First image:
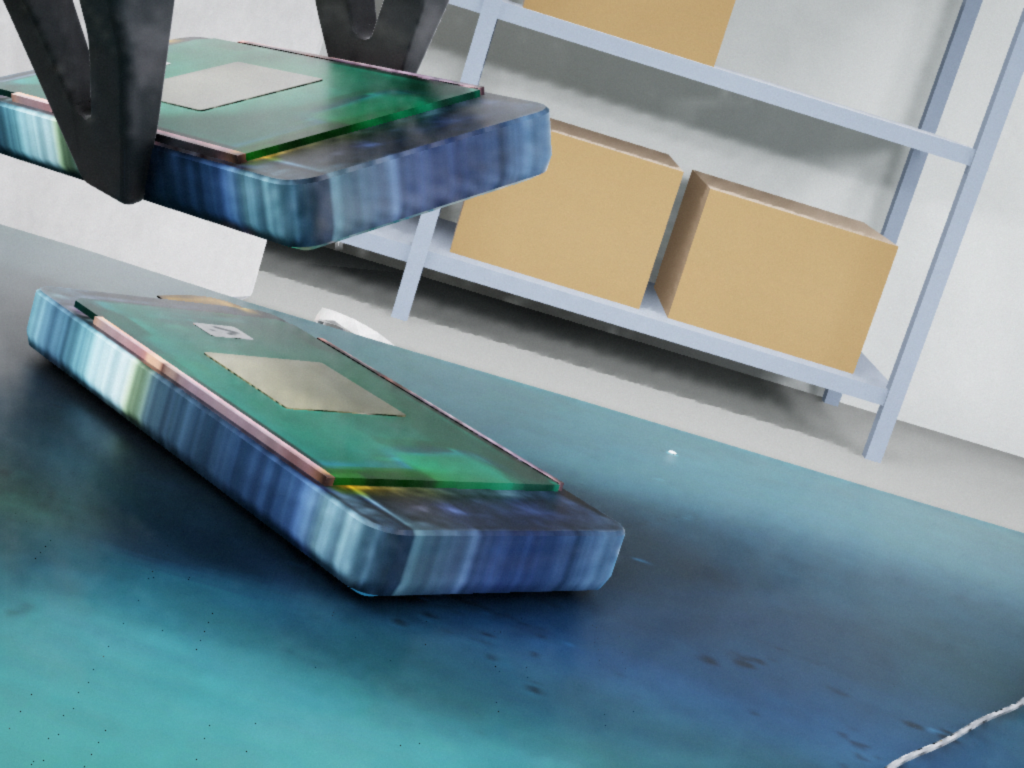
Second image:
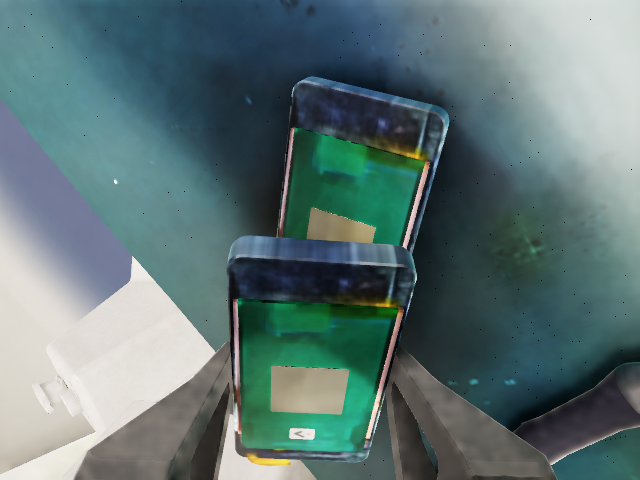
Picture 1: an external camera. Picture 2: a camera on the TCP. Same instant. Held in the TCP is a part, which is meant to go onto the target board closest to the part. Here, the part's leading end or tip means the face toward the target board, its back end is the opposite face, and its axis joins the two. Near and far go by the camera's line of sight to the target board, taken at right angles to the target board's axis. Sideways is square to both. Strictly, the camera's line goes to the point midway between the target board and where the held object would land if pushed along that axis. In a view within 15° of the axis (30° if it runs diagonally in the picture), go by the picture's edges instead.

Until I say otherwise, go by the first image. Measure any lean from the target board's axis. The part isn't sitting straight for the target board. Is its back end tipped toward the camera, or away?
Toward
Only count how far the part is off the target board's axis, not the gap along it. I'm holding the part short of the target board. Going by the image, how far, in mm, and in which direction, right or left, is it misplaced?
21.5 mm, left
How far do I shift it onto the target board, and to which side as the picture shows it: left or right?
21.5 mm to the right
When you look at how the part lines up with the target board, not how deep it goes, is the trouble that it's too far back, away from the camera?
Yes
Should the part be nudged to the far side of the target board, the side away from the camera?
No
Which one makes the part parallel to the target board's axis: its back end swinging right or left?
right
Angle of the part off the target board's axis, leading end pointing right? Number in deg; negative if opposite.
21
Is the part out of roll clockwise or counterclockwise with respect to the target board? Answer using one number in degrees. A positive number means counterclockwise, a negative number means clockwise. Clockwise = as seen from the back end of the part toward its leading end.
2
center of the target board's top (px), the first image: (306, 386)
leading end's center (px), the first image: (242, 162)
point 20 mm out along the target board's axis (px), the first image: (337, 278)
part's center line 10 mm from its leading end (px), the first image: (235, 108)
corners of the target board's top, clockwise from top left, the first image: (60, 294), (291, 319), (568, 484), (327, 477)
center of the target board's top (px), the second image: (339, 243)
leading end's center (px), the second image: (310, 353)
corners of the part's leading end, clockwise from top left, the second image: (235, 231), (410, 242), (362, 435), (241, 430)
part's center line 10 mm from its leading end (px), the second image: (310, 375)
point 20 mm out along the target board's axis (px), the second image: (321, 269)
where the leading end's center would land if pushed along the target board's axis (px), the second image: (338, 305)
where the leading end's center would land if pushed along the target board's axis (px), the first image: (197, 327)
